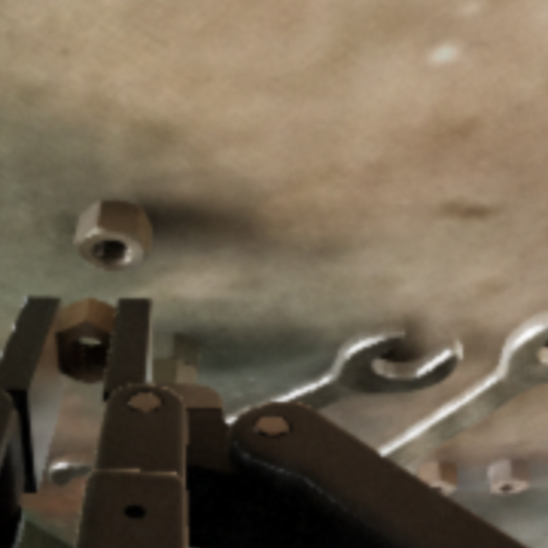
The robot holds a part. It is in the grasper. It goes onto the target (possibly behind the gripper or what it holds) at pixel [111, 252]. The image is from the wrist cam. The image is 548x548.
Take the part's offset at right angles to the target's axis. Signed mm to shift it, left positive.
-1.6 mm
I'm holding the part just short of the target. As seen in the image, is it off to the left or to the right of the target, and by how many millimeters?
To the left, 1.6 mm
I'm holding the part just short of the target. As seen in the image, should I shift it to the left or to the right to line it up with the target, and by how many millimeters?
To the right, 1.6 mm
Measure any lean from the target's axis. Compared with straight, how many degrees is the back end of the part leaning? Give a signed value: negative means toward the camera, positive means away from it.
-21°
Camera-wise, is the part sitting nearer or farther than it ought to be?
farther
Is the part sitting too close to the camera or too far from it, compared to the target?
Too far
